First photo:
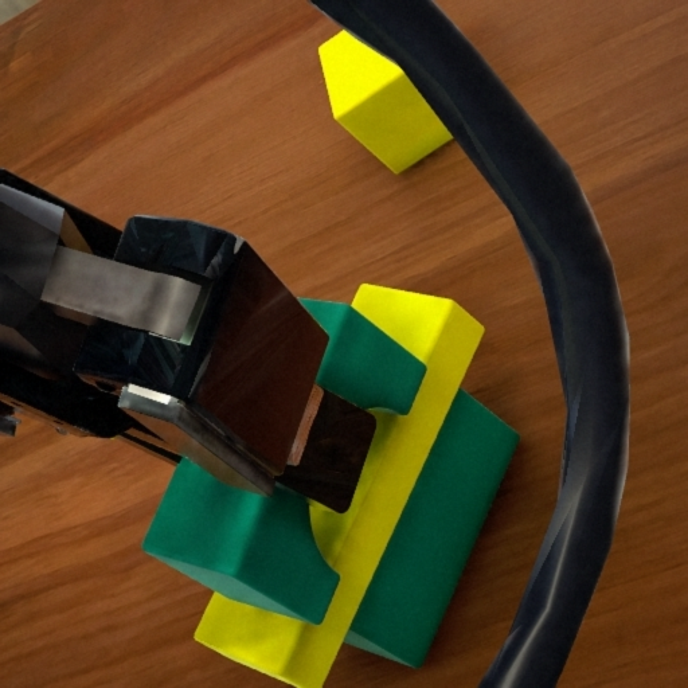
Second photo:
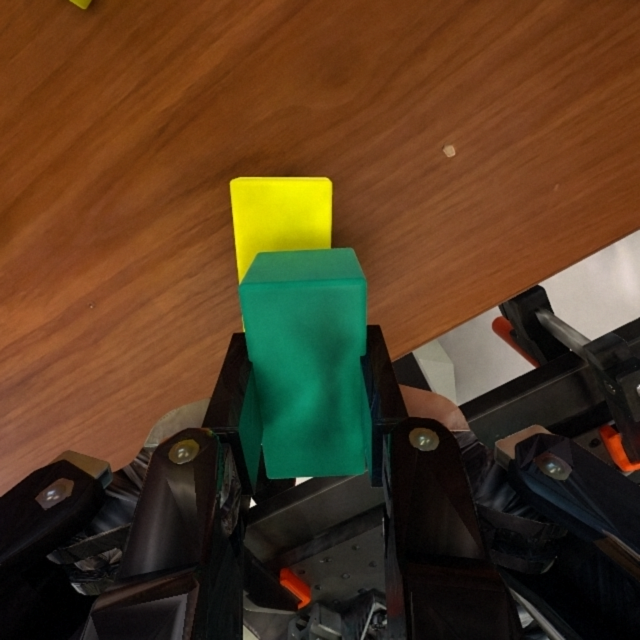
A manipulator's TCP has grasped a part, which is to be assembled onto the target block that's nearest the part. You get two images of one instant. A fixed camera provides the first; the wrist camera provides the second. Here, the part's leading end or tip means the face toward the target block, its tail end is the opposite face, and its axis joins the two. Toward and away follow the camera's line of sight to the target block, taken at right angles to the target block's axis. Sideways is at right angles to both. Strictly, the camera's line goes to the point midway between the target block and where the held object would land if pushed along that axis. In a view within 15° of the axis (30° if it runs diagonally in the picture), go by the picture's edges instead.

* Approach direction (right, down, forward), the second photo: [-0.02, -0.43, 0.90]
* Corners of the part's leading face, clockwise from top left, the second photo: (256, 251), (353, 246), (354, 409), (276, 413)
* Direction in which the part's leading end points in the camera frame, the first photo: [0.59, 0.45, 0.67]
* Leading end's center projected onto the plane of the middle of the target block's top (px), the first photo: (340, 491)
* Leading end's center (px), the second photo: (310, 339)

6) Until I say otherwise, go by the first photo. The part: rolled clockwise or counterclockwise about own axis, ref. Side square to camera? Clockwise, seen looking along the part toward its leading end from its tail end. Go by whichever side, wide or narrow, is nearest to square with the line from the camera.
Counterclockwise
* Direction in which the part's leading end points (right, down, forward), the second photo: [-0.02, -0.42, 0.91]
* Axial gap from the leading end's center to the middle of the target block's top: 4.0 mm
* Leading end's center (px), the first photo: (329, 484)
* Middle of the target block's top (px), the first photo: (321, 468)
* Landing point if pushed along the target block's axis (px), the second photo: (310, 333)
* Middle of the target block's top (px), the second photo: (285, 323)
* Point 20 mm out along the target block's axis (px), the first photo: (265, 430)
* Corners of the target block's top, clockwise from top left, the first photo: (359, 280), (454, 297), (279, 675), (188, 637)

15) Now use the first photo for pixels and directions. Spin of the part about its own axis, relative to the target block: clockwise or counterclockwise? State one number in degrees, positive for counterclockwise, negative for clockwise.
3.1
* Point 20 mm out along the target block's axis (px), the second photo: (281, 354)

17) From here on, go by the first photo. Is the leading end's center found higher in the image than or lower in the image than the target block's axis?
Lower

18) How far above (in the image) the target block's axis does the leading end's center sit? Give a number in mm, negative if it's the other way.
-1.9
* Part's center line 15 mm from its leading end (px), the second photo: (310, 363)

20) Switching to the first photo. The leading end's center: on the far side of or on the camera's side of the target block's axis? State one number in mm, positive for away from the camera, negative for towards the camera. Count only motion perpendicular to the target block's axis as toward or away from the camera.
-8.9

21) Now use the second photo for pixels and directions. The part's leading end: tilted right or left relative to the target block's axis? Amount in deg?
0.2 deg right
